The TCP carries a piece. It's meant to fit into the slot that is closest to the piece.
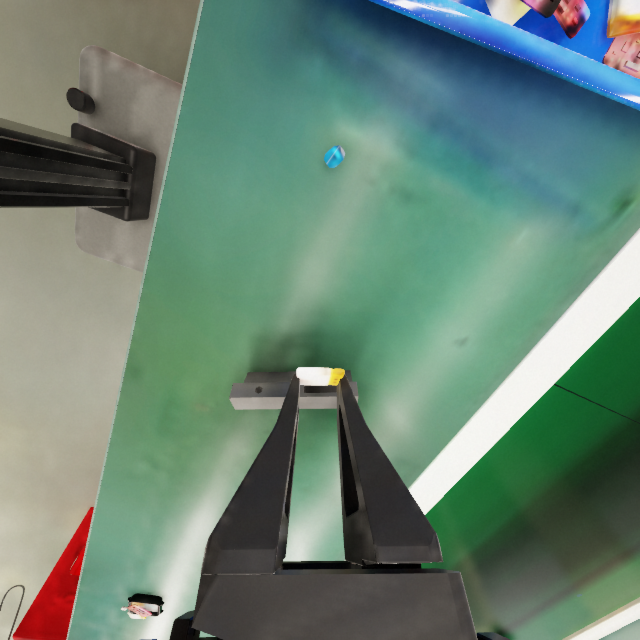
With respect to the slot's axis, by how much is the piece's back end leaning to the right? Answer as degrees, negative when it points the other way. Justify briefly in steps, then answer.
Leading end at x=318, y=383
20 mm back along its center line: x=320, y=371
If it were straight, that would be at x=317, y=361
The difference has a component of 2.6 px to the right
At about 2.01 px/mm, that's 2.6 / 2.01 = 1.3 mm
Its back end leans asin(1.3 / 20) = 4° that way, so its leading end points to the left
Answer: 4
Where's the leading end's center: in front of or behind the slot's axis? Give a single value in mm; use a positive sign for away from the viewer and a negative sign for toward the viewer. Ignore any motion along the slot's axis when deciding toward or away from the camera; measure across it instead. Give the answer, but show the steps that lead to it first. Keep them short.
Leading end at x=318, y=383, slot at x=321, y=389
Gap along the axis ≈ 31.5 mm
Pushed straight in, it lands at x=319, y=409
Its miss has a component of 19.9 px toward the viewer
Scale that way ≈ 1.39 px/mm
Offset = 19.9 / 1.39 = 14.3 mm
Answer: -14.3
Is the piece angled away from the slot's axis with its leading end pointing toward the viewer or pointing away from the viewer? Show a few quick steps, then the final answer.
Leading end at x=318, y=383
20 mm back along its center line: x=320, y=371
If it were straight, that would be at x=317, y=361
The difference has a component of 8.7 px toward the viewer
At about 1.68 px/mm, that's 8.7 / 1.68 = 5.2 mm
Its back end leans asin(5.2 / 20) = 15° that way, so its leading end points away from the viewer
Answer: away
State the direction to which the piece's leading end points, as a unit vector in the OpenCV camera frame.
[-0.05, 0.49, 0.87]
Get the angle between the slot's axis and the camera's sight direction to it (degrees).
30
